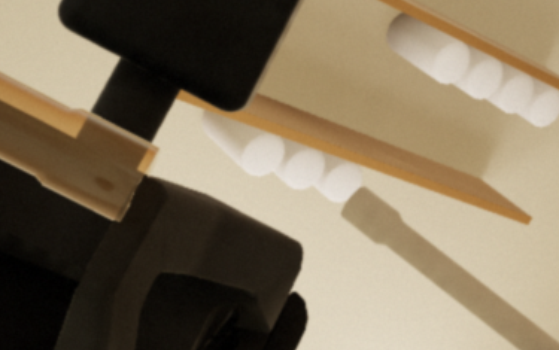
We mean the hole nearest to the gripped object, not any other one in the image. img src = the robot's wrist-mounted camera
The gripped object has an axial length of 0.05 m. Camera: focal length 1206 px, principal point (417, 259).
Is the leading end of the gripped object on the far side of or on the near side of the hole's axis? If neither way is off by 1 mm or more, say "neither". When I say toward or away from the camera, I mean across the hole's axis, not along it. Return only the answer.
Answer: Near side
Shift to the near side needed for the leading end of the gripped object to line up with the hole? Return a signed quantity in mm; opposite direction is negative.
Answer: -2
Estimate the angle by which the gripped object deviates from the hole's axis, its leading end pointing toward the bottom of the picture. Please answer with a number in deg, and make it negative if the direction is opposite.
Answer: -13
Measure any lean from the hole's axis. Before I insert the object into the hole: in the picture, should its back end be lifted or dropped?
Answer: Lifted
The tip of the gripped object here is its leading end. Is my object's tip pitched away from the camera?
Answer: Yes.
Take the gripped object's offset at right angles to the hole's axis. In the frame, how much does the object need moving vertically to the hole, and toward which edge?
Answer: 8 mm, toward the bottom edge
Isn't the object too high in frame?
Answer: Yes
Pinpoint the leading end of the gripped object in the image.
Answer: (352, 200)
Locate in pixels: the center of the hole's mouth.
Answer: (138, 185)
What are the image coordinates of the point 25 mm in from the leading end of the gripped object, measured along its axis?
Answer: (535, 343)
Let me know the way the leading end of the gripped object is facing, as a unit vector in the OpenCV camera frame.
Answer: [-0.77, -0.60, 0.22]
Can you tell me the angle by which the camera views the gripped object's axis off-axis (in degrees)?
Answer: 73°
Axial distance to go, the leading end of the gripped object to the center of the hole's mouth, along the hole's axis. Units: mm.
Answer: 21 mm
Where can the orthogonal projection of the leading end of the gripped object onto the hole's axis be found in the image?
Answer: (321, 267)
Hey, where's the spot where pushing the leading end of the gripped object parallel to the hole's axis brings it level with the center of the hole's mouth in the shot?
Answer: (167, 116)
